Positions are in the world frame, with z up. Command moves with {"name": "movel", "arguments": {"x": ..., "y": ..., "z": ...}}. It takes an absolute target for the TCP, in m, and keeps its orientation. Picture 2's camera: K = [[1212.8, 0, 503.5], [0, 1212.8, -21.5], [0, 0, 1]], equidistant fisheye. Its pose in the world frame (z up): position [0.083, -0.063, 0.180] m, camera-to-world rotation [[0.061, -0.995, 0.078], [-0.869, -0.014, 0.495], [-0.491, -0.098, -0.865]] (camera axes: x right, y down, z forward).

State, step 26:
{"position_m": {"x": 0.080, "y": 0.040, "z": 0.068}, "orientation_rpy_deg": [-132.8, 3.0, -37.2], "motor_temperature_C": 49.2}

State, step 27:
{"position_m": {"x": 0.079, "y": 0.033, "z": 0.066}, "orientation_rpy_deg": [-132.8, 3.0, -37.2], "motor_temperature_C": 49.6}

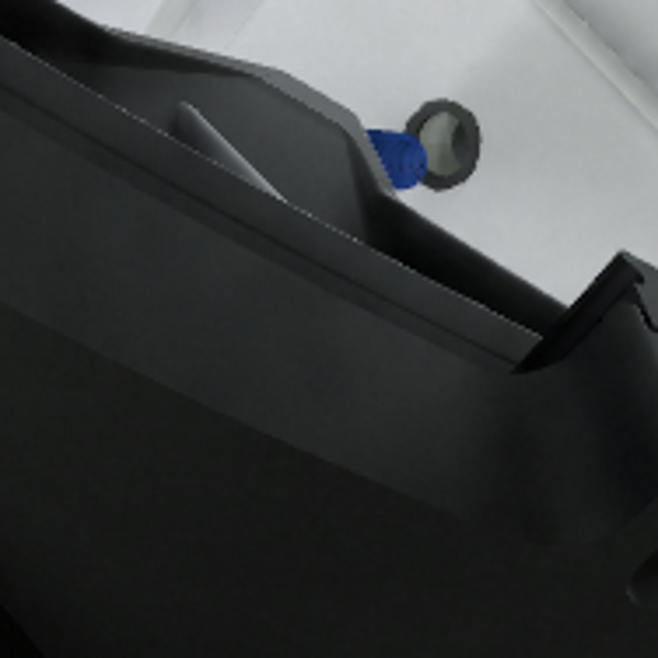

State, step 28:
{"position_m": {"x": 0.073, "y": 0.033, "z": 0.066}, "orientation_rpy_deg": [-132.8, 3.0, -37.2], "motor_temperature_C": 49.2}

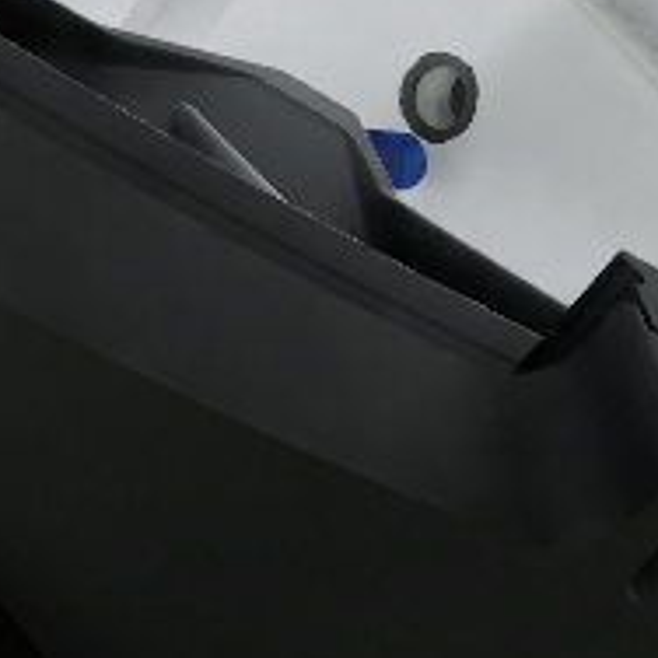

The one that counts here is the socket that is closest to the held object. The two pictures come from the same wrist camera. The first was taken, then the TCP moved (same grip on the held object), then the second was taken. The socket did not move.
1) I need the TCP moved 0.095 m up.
{"name": "movel", "arguments": {"x": 0.073, "y": 0.033, "z": 0.161}}
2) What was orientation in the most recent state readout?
[-132.8, 3.0, -37.2]
